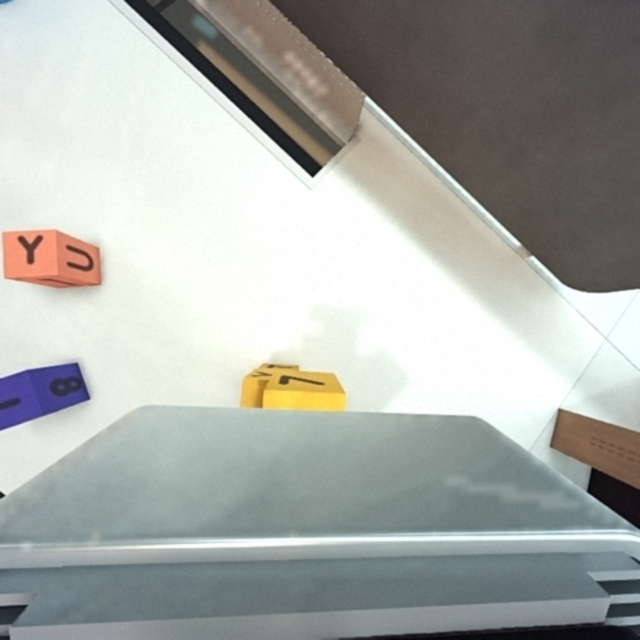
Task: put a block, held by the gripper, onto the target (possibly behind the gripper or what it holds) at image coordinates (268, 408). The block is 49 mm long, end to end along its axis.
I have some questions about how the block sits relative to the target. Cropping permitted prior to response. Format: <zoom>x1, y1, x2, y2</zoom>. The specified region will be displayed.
<zoom>190, 300, 400, 510</zoom>
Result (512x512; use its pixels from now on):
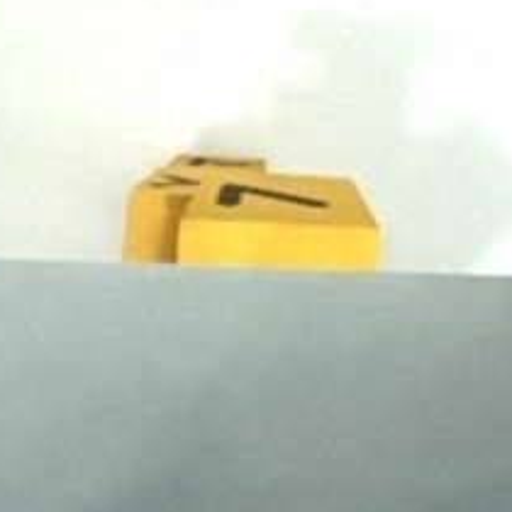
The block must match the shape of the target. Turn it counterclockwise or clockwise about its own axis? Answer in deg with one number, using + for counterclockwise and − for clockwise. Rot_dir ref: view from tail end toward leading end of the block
-1
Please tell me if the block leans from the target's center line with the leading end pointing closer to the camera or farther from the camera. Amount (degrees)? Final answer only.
3° closer
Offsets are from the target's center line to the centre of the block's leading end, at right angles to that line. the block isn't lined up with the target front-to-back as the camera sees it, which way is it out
forward, toward the camera
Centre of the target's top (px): (190, 263)
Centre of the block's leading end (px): (275, 245)
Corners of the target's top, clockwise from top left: (128, 190), (264, 199), (251, 335), (113, 330)
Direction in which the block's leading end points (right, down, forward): [-0.08, 0.00, 1.00]
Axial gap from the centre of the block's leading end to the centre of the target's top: 17 mm
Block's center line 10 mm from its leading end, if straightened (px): (275, 256)
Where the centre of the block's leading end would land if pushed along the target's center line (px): (274, 230)
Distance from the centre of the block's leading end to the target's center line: 33 mm
